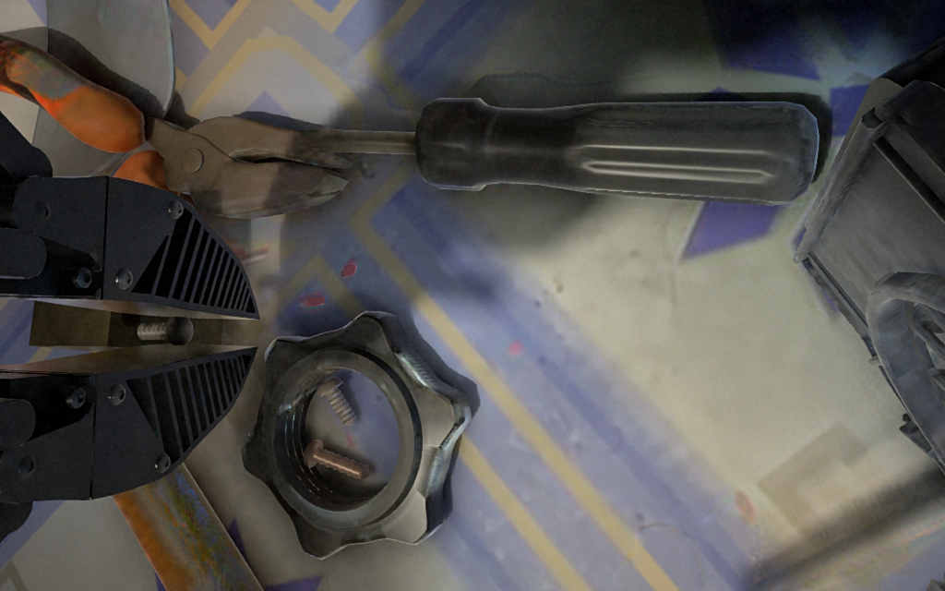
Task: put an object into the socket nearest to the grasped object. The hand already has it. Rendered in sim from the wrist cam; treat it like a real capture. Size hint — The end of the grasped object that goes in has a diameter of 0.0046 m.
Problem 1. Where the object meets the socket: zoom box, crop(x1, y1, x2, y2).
crop(100, 250, 210, 360)
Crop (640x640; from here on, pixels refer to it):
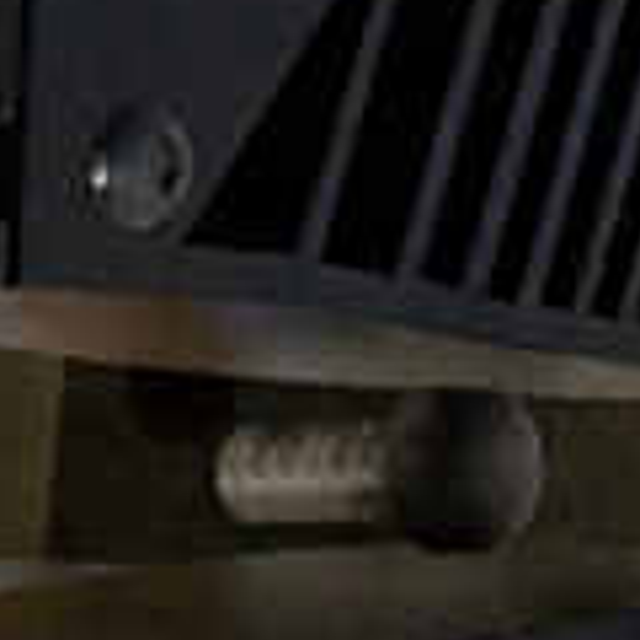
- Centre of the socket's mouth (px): (184, 383)
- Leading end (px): (224, 474)
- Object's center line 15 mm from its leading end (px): (477, 466)
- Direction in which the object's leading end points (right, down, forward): [-0.94, 0.04, 0.35]
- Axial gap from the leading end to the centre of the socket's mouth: 2.4 mm

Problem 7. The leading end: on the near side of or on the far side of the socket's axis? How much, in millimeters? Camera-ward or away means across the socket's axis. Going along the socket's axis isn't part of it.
Far side, 0.1 mm

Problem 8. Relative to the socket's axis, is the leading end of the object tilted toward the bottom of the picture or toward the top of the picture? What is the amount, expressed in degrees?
Down, 1°
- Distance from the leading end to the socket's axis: 4.2 mm
